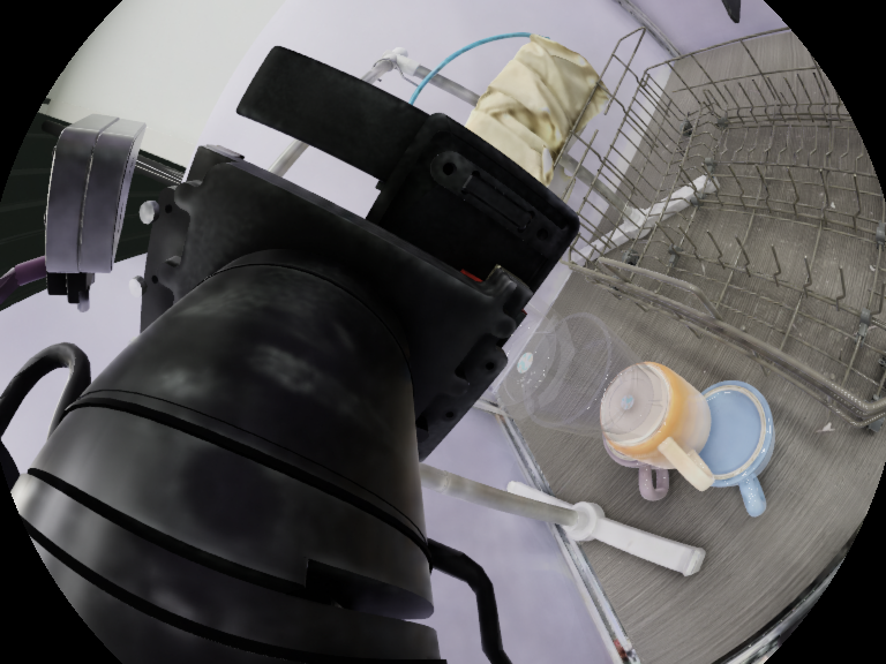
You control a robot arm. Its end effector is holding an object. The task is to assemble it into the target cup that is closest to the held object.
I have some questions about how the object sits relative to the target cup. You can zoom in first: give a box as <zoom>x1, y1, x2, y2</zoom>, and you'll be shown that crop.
<zoom>450, 250, 700, 500</zoom>
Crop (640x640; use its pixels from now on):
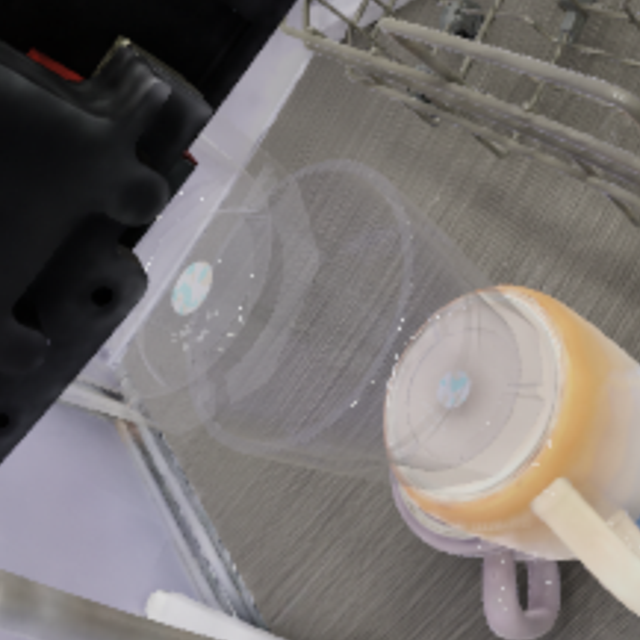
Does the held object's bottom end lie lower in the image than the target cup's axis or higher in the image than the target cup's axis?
lower
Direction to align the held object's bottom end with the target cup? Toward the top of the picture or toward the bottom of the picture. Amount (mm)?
up, 7.9 mm
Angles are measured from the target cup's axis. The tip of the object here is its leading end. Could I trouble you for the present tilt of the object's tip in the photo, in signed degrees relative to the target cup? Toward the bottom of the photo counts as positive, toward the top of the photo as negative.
+3°
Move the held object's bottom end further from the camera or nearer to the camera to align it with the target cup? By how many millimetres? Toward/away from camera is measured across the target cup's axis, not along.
further, 12.6 mm
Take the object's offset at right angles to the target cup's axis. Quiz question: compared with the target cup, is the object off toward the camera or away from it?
Toward it
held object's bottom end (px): [209, 297]
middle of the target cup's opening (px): [288, 301]
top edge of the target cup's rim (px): [349, 171]
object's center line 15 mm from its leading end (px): [162, 270]
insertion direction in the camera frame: [0.86, 0.41, 0.30]
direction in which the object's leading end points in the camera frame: [0.83, 0.45, 0.32]
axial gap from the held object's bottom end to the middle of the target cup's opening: 32.6 mm
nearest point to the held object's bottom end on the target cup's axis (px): [198, 254]
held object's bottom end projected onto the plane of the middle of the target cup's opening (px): [302, 343]
